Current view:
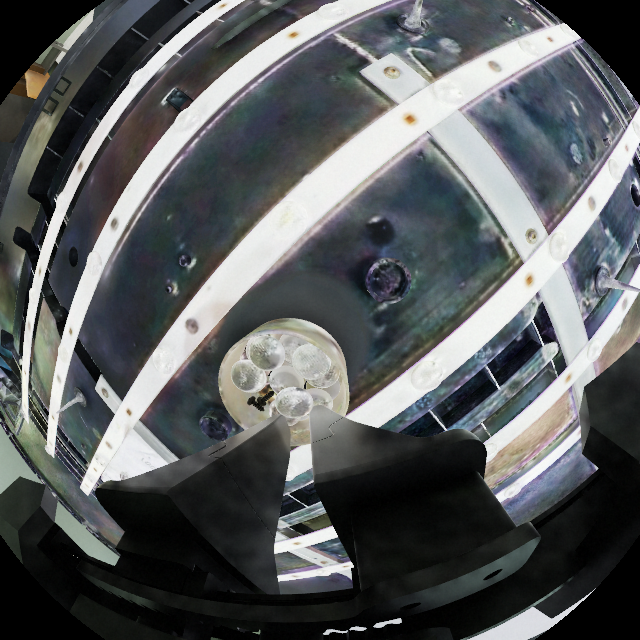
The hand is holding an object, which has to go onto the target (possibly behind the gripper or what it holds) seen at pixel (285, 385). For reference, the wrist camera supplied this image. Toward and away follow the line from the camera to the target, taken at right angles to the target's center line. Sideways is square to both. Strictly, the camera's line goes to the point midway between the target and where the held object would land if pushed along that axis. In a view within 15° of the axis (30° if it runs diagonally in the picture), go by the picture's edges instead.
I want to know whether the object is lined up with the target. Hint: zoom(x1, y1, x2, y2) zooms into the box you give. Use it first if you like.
zoom(250, 360, 350, 460)
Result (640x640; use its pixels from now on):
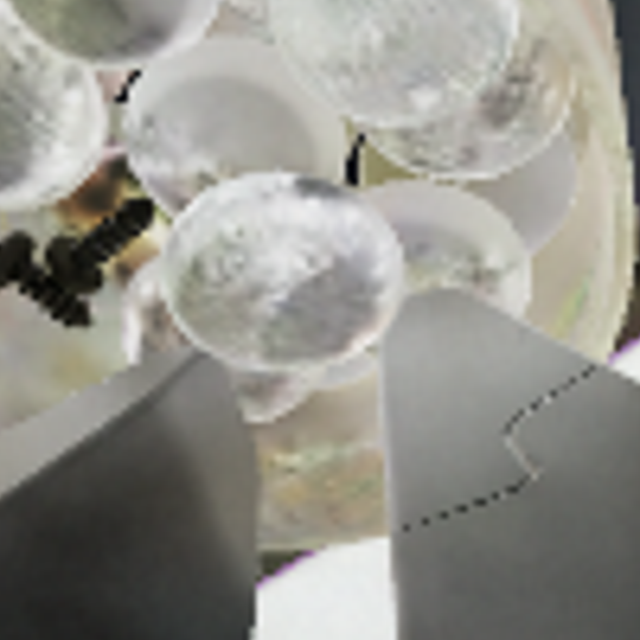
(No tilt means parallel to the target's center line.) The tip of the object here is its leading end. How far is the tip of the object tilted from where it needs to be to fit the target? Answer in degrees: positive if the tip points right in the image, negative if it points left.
-11°
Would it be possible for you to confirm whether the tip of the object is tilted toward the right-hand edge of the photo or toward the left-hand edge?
It is tilted toward the left-hand edge.
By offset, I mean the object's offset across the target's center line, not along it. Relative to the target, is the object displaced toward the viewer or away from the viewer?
Away from the viewer
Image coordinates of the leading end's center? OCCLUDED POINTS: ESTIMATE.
(281, 266)
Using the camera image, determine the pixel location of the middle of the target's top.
(224, 164)
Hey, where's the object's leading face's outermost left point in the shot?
(162, 235)
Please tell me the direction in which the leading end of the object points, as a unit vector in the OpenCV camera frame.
[-0.07, -0.37, 0.93]
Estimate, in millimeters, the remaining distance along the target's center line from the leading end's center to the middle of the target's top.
6.9 mm
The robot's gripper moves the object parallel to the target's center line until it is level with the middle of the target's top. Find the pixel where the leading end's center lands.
(299, 212)
